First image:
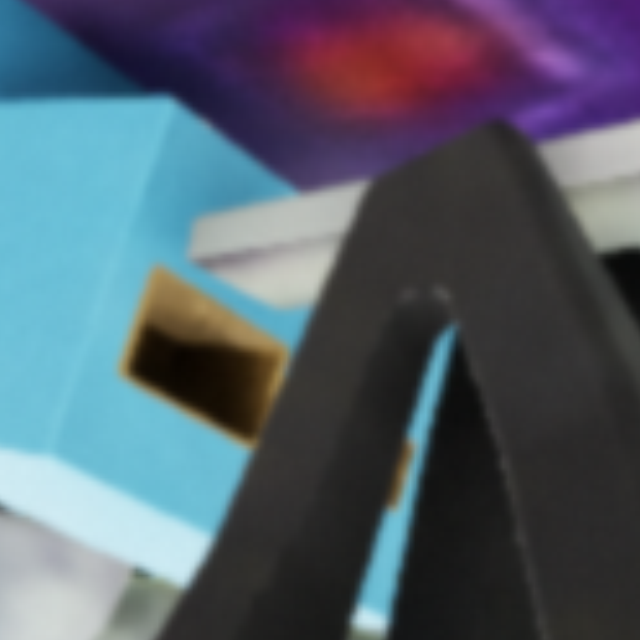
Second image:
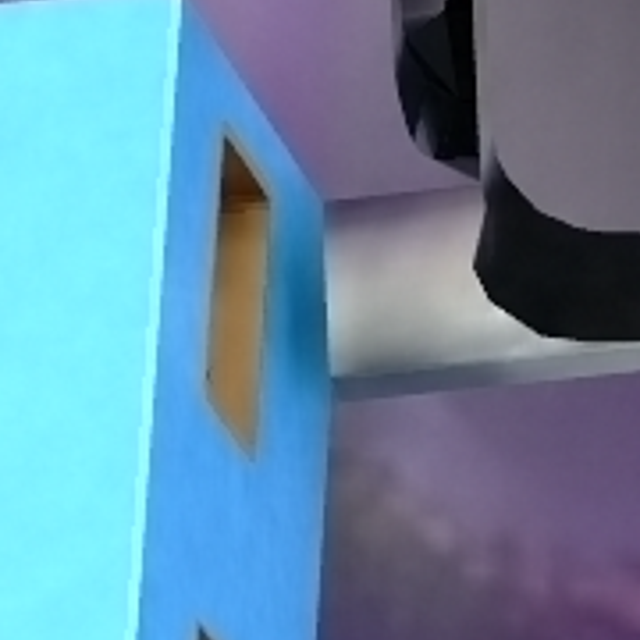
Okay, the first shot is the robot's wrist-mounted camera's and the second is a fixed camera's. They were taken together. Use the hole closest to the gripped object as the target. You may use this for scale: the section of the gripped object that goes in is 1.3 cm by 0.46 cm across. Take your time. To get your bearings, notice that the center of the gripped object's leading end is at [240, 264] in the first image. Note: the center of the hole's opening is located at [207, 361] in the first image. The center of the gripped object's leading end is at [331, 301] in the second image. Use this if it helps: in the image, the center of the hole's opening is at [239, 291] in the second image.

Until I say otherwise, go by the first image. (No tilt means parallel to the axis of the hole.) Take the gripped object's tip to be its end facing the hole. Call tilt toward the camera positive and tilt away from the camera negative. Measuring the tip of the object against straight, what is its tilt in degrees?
-2.0°

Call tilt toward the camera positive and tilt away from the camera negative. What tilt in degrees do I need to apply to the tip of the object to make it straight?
+2.0°

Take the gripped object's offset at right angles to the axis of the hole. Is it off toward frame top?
Yes

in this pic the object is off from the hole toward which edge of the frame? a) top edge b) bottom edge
a

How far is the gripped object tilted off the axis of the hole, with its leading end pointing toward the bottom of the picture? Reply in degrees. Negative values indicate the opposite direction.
+9.2

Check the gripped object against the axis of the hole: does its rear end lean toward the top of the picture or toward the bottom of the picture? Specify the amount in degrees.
9.2° up
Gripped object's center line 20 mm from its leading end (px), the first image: [402, 234]
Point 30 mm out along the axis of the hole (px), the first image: [462, 384]
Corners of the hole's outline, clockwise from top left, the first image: [160, 271], [283, 349], [253, 445], [125, 372]
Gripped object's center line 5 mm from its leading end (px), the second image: [406, 293]
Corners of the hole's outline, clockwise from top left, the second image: [224, 131], [270, 200], [254, 451], [206, 385]
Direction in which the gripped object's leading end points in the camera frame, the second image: [-0.98, 0.11, 0.15]
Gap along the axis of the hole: 0.0035 m
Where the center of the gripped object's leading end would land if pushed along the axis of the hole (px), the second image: [281, 306]
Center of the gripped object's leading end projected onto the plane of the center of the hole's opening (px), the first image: [214, 263]

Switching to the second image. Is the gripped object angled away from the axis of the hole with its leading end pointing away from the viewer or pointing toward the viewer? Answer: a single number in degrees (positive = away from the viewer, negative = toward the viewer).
-9.4

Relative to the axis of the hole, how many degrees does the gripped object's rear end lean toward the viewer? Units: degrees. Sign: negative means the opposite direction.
-9.4
